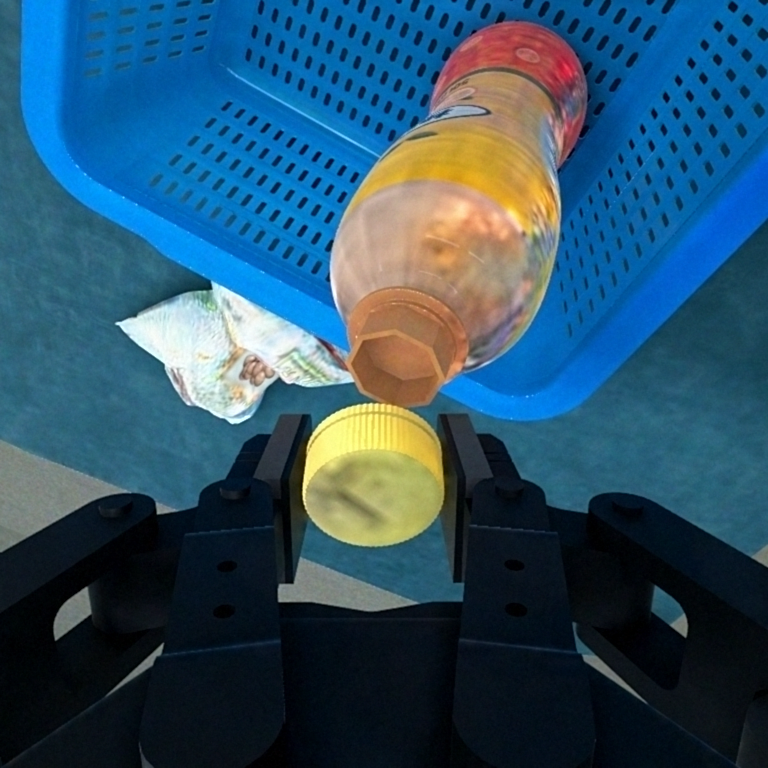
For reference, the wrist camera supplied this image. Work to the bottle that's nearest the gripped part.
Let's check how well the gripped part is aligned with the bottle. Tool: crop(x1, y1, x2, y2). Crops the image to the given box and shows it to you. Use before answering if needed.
crop(230, 260, 540, 570)
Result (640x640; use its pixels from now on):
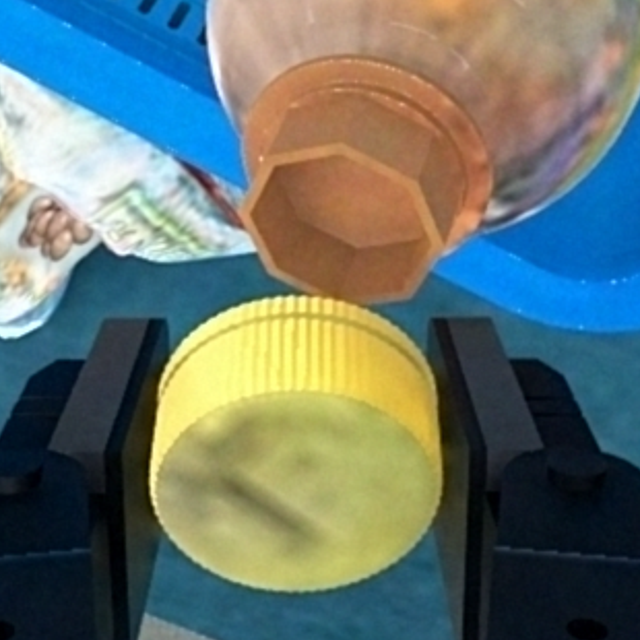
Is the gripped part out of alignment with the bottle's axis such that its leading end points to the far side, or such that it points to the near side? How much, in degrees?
far side, 10°
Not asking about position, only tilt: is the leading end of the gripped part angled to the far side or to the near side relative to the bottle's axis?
far side
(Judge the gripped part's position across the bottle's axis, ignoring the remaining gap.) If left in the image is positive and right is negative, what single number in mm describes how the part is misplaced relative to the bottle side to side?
-3.0 mm
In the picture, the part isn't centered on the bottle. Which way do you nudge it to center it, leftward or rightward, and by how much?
Leftward, 3.0 mm
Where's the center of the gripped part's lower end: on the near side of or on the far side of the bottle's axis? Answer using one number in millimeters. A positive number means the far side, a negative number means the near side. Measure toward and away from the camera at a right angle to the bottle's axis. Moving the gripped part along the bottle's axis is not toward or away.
6.3
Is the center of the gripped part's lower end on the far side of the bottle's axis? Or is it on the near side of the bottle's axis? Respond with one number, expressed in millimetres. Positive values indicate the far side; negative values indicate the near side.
6.3
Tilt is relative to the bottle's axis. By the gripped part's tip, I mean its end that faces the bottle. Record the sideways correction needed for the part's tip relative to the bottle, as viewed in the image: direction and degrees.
Right, 14°
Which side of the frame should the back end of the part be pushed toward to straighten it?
Left
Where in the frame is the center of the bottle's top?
(338, 230)
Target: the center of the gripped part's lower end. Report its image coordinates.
(297, 406)
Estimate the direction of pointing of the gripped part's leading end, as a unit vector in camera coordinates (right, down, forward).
[-0.01, -0.58, 0.82]
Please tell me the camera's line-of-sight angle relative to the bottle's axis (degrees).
41°
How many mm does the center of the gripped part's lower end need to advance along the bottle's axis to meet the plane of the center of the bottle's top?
22.3 mm
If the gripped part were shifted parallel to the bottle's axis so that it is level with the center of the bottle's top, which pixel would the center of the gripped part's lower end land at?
(347, 275)
